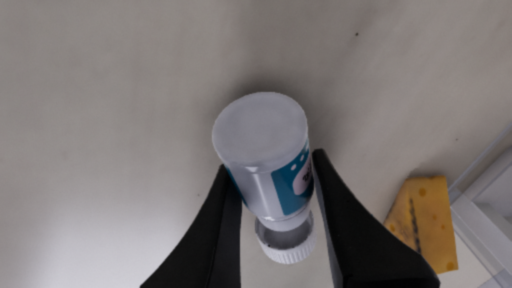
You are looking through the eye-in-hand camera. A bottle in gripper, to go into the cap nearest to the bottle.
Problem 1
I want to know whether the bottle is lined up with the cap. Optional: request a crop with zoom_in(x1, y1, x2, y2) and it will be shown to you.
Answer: zoom_in(140, 48, 380, 288)
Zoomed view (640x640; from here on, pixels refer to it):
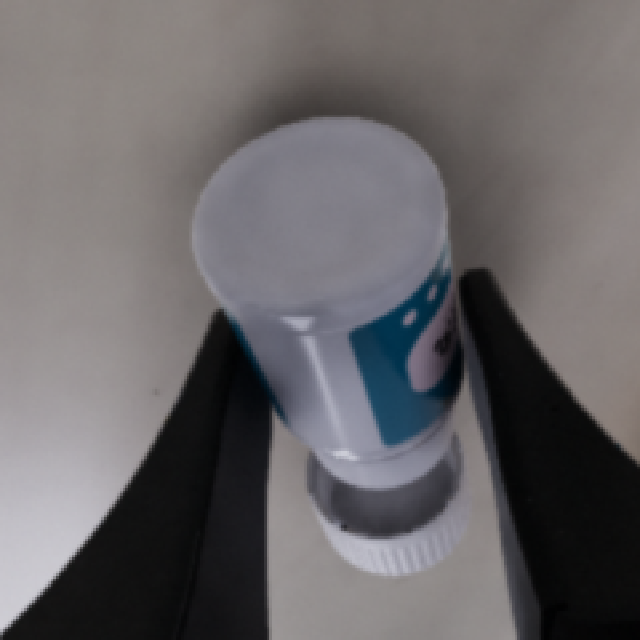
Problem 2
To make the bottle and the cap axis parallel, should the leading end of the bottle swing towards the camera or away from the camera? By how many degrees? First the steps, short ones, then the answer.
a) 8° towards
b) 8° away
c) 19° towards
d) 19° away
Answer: Leading end at x=380, y=417
50 mm back along its center line: x=335, y=275
If it were straight, that would be at x=330, y=245
The difference has a component of 27.4 px towards the camera
At about 4.18 px/mm, that's 27.4 / 4.18 = 6.6 mm
Its rear end leans asin(6.6 / 50) = 8° that way, so its leading end points away from the camera
=> a
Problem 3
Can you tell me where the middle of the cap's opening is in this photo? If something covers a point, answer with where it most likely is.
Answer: x=383, y=463
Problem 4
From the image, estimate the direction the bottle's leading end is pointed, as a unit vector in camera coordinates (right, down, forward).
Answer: [0.21, 0.61, 0.76]
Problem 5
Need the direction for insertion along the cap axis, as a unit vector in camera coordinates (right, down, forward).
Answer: [0.23, 0.70, 0.67]
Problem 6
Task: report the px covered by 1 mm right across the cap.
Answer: 4.5
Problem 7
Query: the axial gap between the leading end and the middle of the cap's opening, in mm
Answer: 17.0 mm
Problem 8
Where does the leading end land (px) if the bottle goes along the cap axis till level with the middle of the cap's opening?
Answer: x=393, y=461
